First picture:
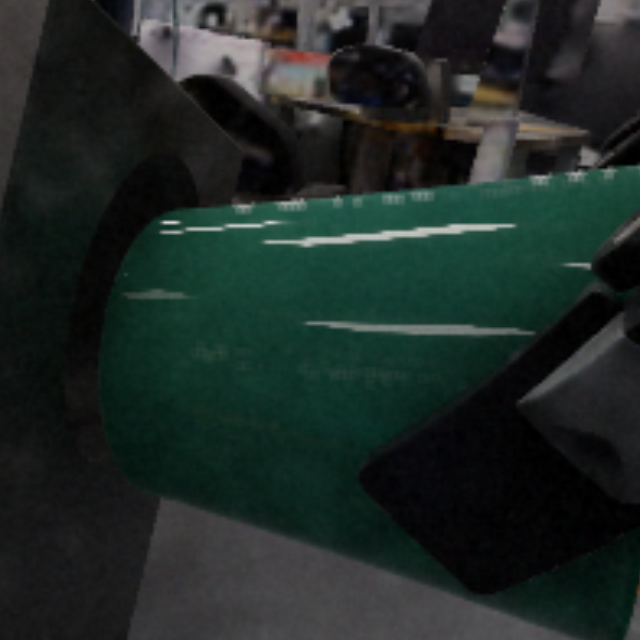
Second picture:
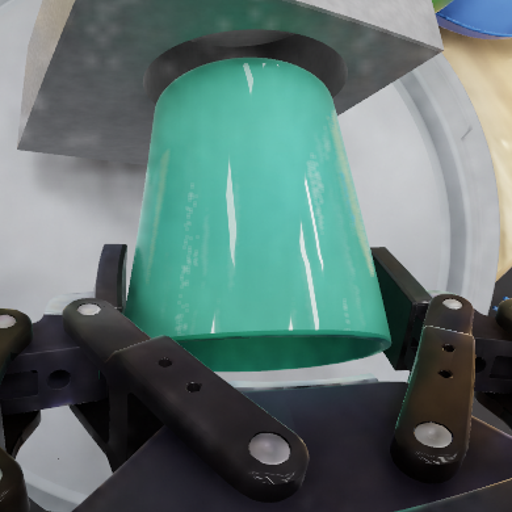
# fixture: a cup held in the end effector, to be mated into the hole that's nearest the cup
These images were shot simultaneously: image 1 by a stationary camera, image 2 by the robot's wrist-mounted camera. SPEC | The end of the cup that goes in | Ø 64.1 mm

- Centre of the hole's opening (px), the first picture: (141, 310)
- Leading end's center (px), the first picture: (155, 346)
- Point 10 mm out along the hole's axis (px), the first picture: (187, 321)
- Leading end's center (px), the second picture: (245, 104)
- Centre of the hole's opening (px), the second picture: (245, 84)
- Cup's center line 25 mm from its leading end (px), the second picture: (248, 172)
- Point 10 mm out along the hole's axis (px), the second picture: (247, 112)
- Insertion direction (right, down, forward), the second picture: [0.00, -0.95, 0.30]
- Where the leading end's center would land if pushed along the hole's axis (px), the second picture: (244, 94)
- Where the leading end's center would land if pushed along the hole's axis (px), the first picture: (140, 342)
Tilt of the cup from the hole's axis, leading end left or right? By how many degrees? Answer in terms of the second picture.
0°
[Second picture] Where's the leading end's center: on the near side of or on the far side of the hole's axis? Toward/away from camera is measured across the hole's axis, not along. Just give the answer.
Far side
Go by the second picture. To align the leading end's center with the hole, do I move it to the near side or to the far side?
Near side
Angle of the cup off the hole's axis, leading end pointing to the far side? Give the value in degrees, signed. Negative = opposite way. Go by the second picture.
8
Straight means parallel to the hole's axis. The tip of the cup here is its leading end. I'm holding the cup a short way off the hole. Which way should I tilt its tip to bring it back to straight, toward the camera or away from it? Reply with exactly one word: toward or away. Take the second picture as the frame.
toward
